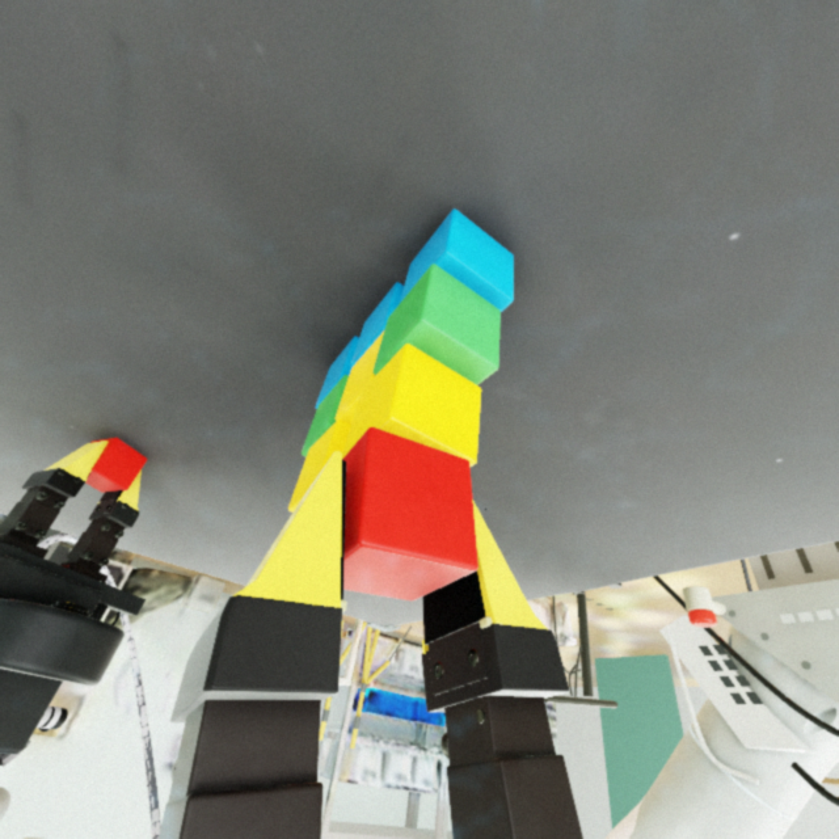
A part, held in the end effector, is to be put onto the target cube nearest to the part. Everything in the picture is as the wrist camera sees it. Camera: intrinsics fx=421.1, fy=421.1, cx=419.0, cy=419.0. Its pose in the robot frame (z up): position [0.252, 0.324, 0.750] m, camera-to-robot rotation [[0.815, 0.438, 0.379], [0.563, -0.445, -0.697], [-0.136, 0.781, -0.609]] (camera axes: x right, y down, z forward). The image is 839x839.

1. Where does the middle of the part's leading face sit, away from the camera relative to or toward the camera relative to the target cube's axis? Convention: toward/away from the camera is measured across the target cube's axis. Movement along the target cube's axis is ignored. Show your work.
Leading end at [395, 468], target cube at [406, 463]
Gap along the axis ≈ 5.5 mm
Pushed straight on, it lands at [398, 452]
Its miss has a component of 8.9 px toward the camera
Scale that way ≈ 1.83 px/mm
Offset = 8.9 / 1.83 = 4.9 mm
=> toward

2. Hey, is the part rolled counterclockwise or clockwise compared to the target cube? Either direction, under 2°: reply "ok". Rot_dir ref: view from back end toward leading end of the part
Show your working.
Across its leading end, its midline runs from [345, 453] to [440, 482]
Matched to the target cube, that would run from [346, 451] to [438, 484]
So it's rolled about 4° counterclockwise
=> counterclockwise

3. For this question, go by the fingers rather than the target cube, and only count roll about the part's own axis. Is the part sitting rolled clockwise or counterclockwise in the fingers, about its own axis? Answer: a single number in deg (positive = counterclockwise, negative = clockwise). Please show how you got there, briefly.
Across its leading end, its midline runs from [345, 453] to [440, 482]
Square in the fingers, that would run from [345, 452] to [439, 483]
So it's rolled about 2° counterclockwise
=> 2

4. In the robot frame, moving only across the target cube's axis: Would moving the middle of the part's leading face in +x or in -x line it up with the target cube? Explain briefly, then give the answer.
Move right ≈ 2.7 mm, along [0.89, 0.45, 0.00]
Move away from the camera ≈ 4.9 mm, along [0.45, -0.89, 0.00]
x: 2.7 × 0.89 + 4.9 × 0.45 = 4.6 mm
=> +x

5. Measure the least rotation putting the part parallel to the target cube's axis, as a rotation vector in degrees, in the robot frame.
[5, -6, 0]

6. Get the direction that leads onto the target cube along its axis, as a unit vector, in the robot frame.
[0.00, 0.00, -1.00]

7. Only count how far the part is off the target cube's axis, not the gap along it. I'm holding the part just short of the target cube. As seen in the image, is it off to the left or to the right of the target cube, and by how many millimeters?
To the left, 2.7 mm

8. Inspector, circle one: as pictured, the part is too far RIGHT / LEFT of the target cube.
Left

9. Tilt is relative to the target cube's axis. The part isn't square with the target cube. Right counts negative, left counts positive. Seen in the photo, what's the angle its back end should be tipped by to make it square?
8°

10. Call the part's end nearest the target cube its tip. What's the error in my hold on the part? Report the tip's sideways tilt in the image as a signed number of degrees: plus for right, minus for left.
-8°

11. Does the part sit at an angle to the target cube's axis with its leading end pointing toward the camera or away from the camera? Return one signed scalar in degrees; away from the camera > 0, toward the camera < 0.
1

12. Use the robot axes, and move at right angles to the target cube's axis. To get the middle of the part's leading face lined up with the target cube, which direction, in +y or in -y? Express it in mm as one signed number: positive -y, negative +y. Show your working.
Move right ≈ 2.7 mm, along [0.89, 0.45, 0.00]
Move away from the camera ≈ 4.9 mm, along [0.45, -0.89, 0.00]
y: 2.7 × 0.45 + 4.9 × -0.89 = -3.1 mm
=> 3.1

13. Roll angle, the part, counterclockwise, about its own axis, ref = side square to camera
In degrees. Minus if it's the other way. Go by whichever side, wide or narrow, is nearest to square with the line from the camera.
-27
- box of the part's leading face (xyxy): [324, 423, 471, 503]
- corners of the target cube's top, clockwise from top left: [338, 461], [389, 417], [479, 464], [419, 498]
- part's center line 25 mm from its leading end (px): [391, 557]
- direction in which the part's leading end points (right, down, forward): [0.00, -0.79, 0.62]
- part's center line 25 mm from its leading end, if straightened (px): [377, 557]
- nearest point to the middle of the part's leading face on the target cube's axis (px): [403, 479]
